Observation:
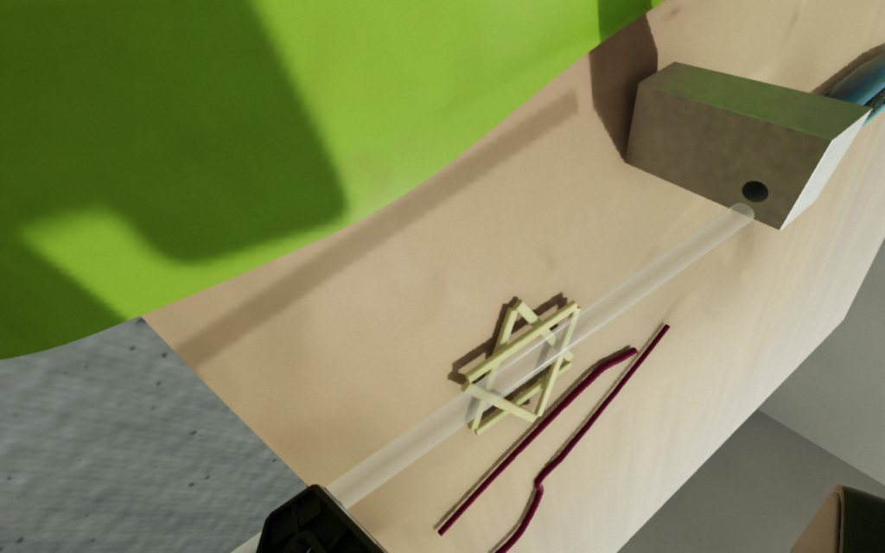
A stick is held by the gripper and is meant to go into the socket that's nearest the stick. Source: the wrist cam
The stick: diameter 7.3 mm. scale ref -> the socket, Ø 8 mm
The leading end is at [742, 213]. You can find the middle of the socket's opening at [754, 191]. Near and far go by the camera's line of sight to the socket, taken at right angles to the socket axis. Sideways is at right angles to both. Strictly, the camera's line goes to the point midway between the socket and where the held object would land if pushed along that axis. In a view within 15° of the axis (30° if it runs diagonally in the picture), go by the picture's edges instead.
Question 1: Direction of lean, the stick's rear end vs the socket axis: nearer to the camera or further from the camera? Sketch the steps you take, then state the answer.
Leading end at [742, 213]
50 mm back along its center line: [630, 291]
If it were straight, that would be at [640, 295]
The difference has a component of 4.5 px further from the camera
At about 2.01 px/mm, that's 4.5 / 2.01 = 2.2 mm
Its rear end leans asin(2.2 / 50) = 3° that way, so its leading end points nearer to the camera
Final answer: further
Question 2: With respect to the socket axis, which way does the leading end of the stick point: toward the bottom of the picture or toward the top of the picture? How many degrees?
3° down
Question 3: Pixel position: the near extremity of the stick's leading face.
[750, 206]
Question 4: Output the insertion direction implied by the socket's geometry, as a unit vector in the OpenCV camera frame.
[0.81, -0.53, 0.27]
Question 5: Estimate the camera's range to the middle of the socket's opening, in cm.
17.6 cm
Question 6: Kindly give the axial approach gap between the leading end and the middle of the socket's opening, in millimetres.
10.9
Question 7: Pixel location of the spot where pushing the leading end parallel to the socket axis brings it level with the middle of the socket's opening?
[762, 197]
